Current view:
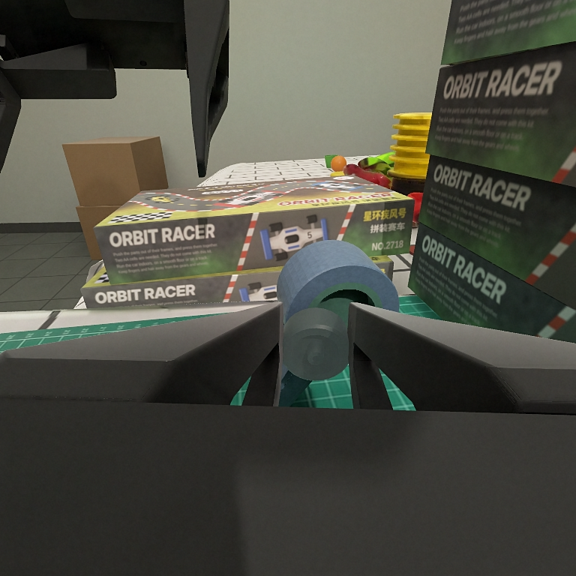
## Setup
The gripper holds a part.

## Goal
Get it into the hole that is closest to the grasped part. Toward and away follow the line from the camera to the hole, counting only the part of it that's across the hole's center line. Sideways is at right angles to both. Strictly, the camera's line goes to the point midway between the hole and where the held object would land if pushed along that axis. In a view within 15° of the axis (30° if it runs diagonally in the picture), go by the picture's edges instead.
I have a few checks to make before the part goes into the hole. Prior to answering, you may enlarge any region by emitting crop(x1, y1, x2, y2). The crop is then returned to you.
crop(250, 190, 490, 430)
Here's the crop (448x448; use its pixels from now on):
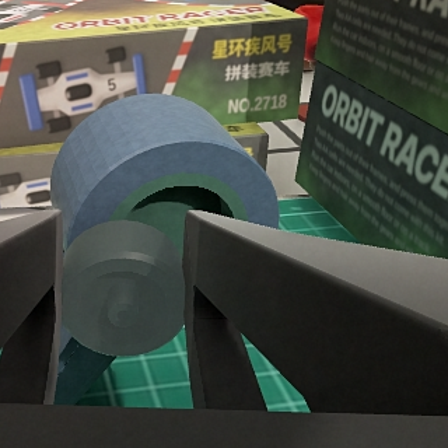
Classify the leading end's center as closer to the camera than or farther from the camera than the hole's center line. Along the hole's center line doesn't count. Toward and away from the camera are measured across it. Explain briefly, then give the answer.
Leading end at [122, 270], hole at [175, 240]
Gap along the axis ≈ 8.9 mm
Pushed straight in, it lands at [111, 242]
Its miss has a component of 26.1 px closer to the camera
Scale that way ≈ 4.3 px/mm
Offset = 26.1 / 4.3 = 6.1 mm
=> Closer
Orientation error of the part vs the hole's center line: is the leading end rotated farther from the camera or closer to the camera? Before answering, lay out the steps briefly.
Leading end at [122, 270]
10 mm back along its center line: [122, 305]
If it were straight, that would be at [136, 305]
The difference has a component of 4.7 px closer to the camera
At about 4.8 px/mm, that's 4.7 / 4.8 = 1.0 mm
Its tail end leans asin(1.0 / 10) = 6° that way, so its leading end points farther from the camera
=> Farther
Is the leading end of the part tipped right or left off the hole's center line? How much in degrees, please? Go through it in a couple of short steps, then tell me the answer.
Leading end at [122, 270]
10 mm back along its center line: [122, 305]
If it were straight, that would be at [136, 305]
The difference has a component of 12.2 px left
At about 6.18 px/mm, that's 12.2 / 6.18 = 2.0 mm
Its tail end leans asin(2.0 / 10) = 12° that way, so its leading end points right
=> Right, 12°
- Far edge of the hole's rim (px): [195, 284]
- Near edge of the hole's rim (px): [154, 192]
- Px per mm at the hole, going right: 5.3
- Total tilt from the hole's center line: 13°
